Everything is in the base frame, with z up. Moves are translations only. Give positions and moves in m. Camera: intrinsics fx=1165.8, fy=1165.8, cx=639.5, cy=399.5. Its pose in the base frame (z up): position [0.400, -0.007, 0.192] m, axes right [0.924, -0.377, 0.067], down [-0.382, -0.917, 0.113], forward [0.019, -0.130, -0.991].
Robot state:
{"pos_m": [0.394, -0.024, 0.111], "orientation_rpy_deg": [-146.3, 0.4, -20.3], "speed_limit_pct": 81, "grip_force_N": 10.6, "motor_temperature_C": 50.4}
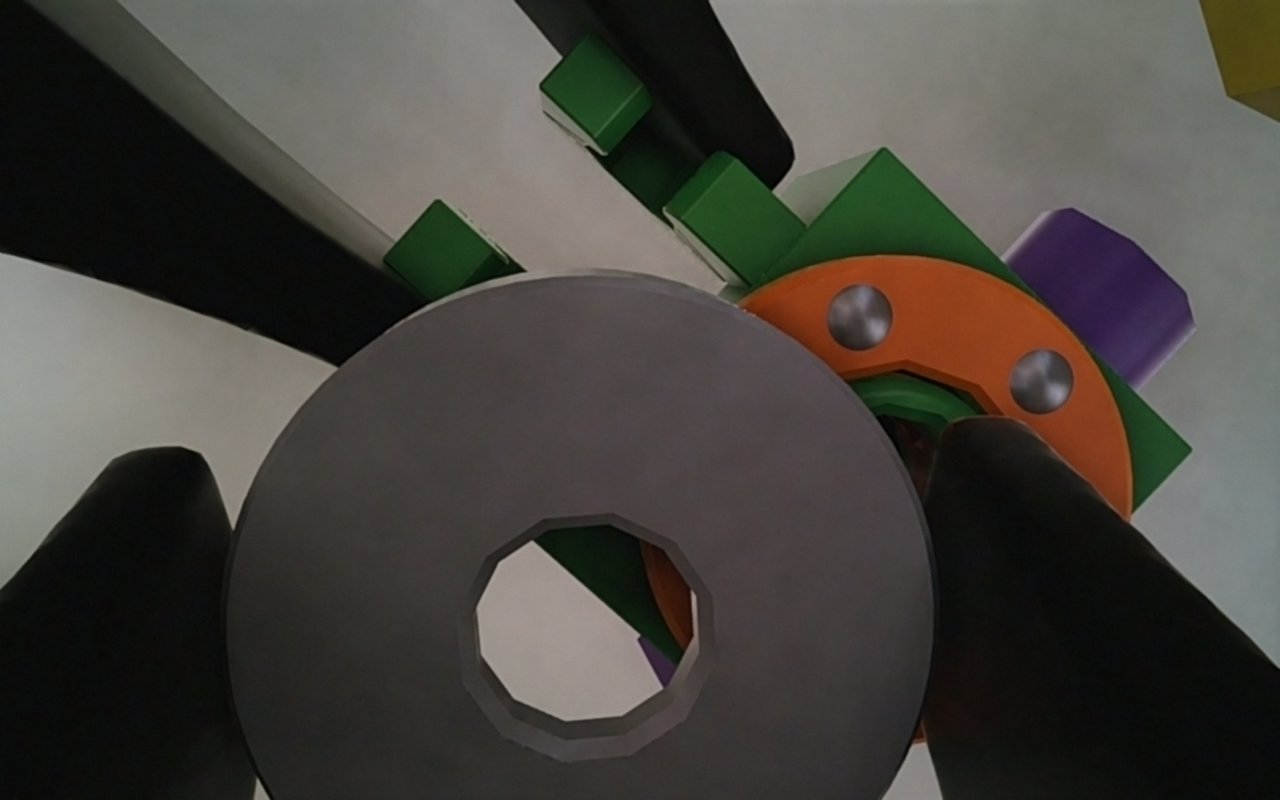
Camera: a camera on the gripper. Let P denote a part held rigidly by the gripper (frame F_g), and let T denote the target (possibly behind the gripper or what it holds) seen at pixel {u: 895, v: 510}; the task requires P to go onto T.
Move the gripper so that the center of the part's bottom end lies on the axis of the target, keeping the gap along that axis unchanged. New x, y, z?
[0.418, -0.029, 0.111]
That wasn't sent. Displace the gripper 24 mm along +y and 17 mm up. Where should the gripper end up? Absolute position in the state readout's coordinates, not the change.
[0.394, 0.000, 0.128]
